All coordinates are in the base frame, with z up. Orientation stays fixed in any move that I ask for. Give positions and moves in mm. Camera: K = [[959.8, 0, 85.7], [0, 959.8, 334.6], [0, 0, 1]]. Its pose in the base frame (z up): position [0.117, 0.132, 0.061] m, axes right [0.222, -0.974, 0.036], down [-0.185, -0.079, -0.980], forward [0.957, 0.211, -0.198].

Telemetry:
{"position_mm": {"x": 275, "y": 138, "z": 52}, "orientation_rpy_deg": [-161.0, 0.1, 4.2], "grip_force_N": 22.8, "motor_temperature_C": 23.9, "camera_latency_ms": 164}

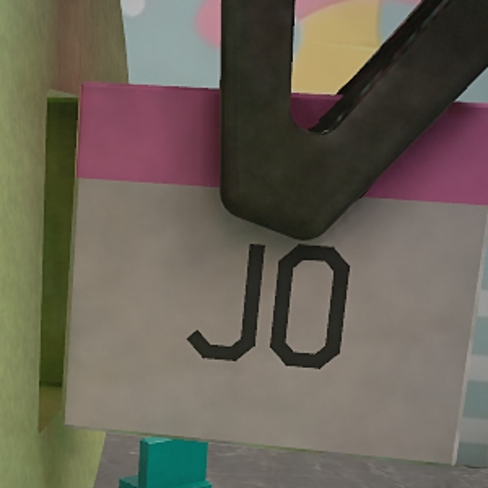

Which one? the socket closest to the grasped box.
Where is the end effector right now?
{"x": 275, "y": 138, "z": 52}
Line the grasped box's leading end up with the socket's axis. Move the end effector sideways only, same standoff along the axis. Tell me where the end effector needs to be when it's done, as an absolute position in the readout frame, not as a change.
{"x": 278, "y": 138, "z": 50}
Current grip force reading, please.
22.8 N
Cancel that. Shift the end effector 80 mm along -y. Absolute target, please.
{"x": 275, "y": 58, "z": 52}
